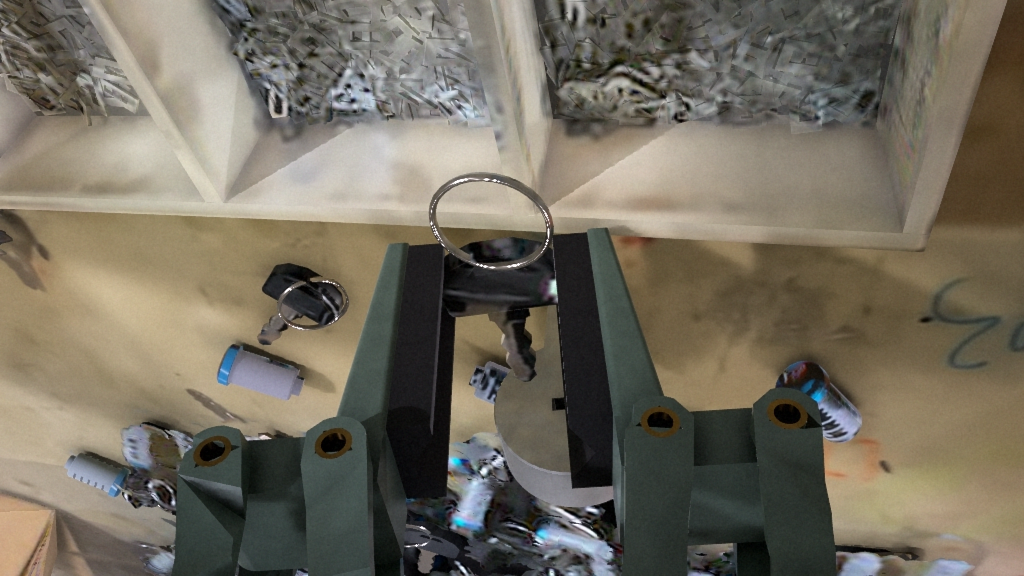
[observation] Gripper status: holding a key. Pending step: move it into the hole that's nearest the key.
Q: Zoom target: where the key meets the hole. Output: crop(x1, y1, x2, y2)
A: crop(420, 300, 600, 480)
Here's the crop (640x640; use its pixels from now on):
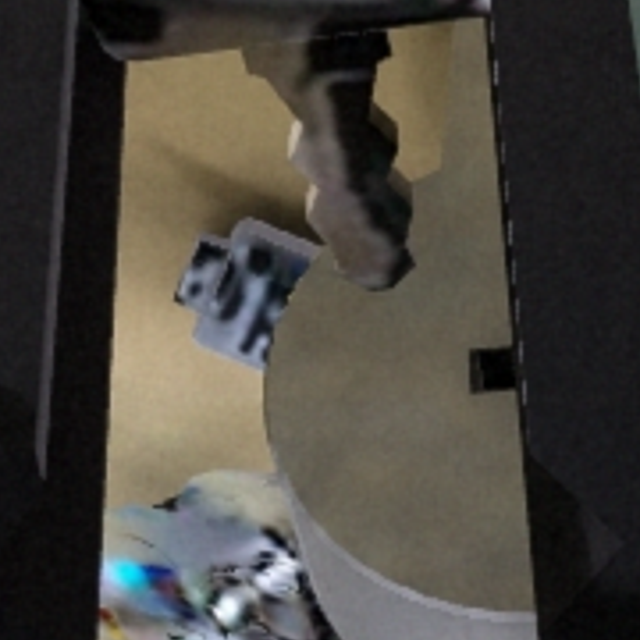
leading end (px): [380, 278]
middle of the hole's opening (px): [537, 365]
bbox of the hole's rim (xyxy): [477, 341, 598, 390]
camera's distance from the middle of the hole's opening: 21.7 cm
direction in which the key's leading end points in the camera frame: [0.15, 0.58, 0.80]
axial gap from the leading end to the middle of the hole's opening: 12 mm
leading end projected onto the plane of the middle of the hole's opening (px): [401, 368]
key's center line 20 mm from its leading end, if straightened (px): [341, 110]
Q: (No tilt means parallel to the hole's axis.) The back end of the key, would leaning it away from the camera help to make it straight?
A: Yes
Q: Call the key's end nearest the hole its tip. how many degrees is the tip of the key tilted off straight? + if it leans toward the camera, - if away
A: -6°
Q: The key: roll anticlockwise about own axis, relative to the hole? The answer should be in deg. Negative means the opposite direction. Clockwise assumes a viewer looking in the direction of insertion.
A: 2
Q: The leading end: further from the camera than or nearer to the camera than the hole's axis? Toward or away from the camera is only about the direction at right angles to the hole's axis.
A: further
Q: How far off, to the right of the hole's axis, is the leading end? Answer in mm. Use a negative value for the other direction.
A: -10
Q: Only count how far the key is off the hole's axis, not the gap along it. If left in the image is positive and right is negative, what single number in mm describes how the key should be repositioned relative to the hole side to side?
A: -10 mm
